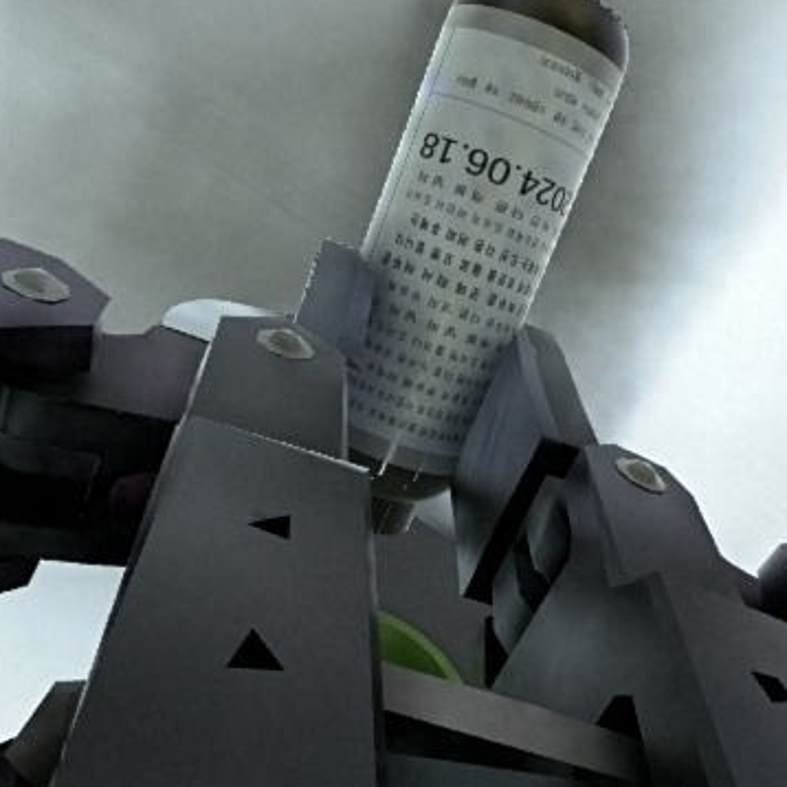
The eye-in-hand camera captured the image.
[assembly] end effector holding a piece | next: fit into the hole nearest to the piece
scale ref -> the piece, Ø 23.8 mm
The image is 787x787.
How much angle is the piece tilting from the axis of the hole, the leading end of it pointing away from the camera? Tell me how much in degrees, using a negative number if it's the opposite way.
-7
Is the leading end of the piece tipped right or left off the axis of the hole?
Right
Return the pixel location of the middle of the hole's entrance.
(386, 676)
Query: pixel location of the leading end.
(356, 507)
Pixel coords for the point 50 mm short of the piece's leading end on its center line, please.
(487, 170)
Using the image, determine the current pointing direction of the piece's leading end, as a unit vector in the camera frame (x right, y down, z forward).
[-0.36, 0.91, 0.20]
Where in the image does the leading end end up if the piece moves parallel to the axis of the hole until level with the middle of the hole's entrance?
(290, 614)
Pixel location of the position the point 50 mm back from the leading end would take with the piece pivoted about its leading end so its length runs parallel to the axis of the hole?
(546, 198)
